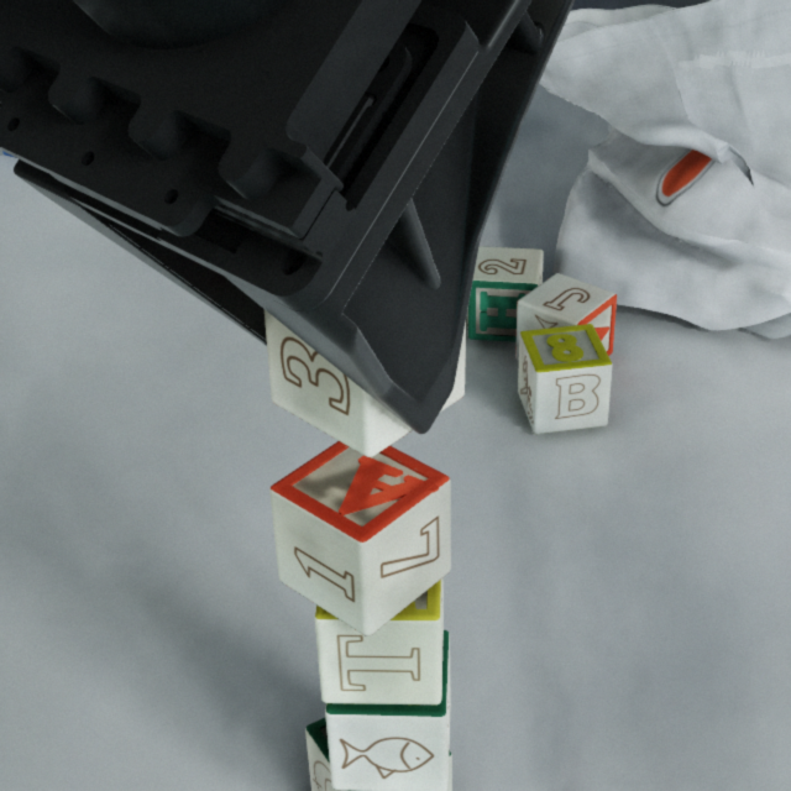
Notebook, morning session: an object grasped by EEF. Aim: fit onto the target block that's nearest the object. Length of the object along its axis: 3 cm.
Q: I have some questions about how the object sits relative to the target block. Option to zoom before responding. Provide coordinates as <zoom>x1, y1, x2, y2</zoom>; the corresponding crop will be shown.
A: <zoom>220, 250, 570, 600</zoom>
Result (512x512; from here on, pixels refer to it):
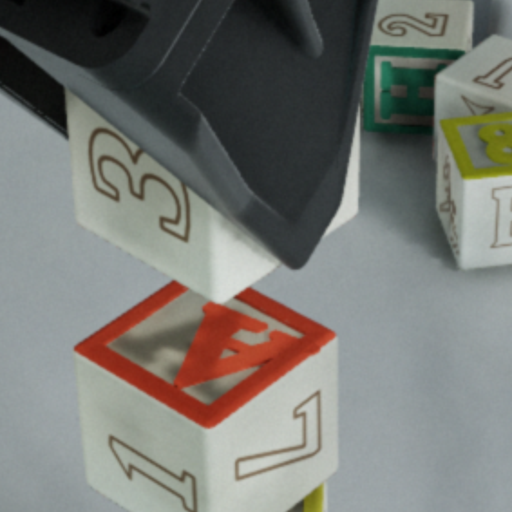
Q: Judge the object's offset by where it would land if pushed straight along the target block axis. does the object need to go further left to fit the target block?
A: yes
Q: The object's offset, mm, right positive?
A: 2.8 mm
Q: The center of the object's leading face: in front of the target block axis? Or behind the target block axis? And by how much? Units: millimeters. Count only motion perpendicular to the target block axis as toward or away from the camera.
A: in front, 5.3 mm
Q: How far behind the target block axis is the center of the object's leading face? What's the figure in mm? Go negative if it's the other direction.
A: -5.3
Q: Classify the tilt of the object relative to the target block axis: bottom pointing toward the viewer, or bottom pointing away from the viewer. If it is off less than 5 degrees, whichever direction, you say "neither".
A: neither
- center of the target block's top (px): (205, 338)
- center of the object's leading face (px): (217, 220)
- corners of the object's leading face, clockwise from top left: (72, 225), (215, 141), (362, 216), (219, 310)
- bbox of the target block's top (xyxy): [67, 257, 342, 430]
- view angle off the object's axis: 54 degrees
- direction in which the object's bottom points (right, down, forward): [0.02, 0.81, 0.58]
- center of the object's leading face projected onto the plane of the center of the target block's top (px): (224, 359)
